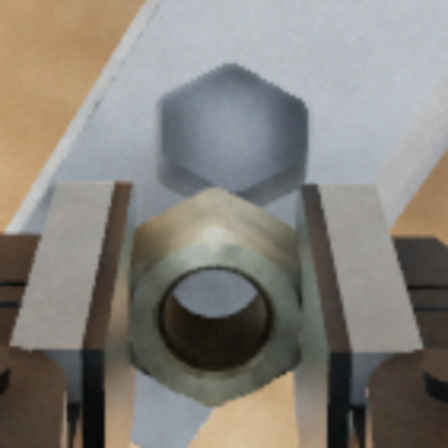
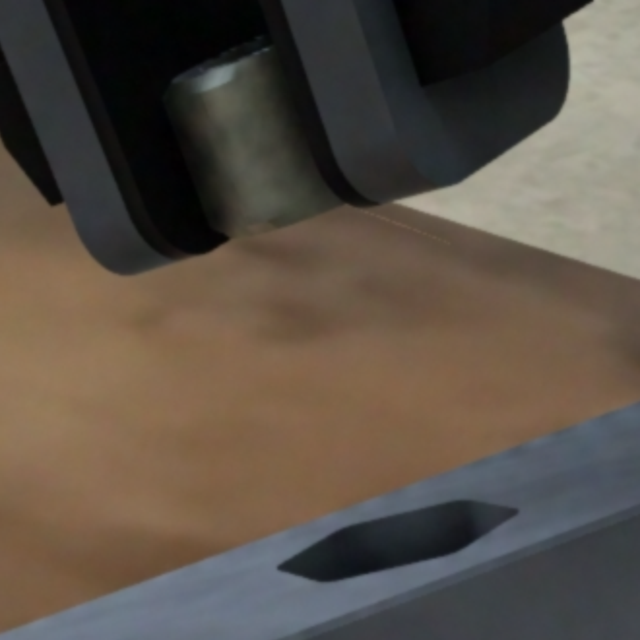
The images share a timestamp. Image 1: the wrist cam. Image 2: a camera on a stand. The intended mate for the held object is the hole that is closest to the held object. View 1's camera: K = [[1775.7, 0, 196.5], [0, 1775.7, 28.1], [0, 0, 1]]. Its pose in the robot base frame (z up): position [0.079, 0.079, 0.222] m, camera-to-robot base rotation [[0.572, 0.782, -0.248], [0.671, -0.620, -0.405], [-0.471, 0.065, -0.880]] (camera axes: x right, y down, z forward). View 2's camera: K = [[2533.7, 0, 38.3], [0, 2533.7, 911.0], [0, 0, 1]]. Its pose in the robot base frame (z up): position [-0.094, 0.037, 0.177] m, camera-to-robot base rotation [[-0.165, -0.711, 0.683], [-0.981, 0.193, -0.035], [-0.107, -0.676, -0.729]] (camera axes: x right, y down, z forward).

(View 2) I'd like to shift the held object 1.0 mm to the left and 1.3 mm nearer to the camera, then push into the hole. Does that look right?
Not yet. Swing the held object's rear end 6° to the right, pivoting on its leading end. Then make that move, and push it straight in.
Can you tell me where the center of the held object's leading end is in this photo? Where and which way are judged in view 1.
(214, 270)
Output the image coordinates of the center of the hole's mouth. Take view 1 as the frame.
(230, 143)
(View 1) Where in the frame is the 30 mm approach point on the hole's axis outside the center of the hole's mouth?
(210, 285)
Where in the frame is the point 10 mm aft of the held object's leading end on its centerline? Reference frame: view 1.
(214, 317)
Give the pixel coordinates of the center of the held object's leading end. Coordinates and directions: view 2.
(328, 195)
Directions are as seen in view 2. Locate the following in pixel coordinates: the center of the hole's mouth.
(396, 539)
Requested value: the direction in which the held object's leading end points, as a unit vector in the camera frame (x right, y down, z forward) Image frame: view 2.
[0.38, 0.86, 0.34]
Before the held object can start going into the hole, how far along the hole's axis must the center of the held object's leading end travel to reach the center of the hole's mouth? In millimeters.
24.3 mm
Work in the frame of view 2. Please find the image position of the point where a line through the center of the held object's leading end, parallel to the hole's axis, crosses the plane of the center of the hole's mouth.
(408, 532)
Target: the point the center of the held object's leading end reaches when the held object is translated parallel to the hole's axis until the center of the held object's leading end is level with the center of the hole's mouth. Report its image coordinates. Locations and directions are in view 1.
(230, 157)
